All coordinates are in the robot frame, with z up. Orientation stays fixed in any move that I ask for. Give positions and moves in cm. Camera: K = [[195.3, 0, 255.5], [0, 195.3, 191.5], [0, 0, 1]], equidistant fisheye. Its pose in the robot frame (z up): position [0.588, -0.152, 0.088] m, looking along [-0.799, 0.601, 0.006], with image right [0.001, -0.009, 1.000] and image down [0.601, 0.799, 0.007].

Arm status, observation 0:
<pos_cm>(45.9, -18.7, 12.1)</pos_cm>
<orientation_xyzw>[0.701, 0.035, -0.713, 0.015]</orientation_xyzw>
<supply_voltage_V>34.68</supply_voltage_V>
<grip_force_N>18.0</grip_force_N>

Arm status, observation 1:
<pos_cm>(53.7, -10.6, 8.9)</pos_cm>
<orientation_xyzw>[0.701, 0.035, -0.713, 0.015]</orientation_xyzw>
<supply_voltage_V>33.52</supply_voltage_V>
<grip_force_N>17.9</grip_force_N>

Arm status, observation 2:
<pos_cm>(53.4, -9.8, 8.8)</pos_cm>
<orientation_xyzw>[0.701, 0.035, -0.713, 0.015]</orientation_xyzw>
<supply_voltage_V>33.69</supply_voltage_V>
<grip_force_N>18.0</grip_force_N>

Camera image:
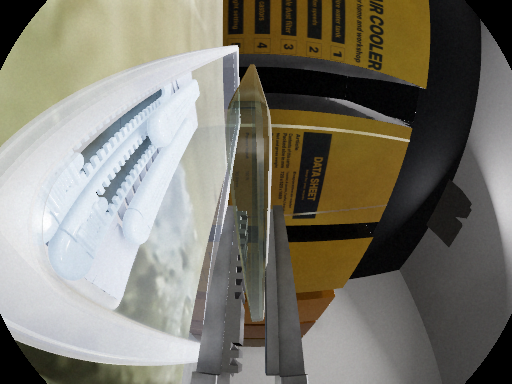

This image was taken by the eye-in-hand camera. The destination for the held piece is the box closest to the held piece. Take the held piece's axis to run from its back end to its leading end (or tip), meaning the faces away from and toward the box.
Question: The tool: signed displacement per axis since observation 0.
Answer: (7.5, 8.9, -3.3)

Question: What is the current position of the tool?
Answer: (53.4, -9.8, 8.8)
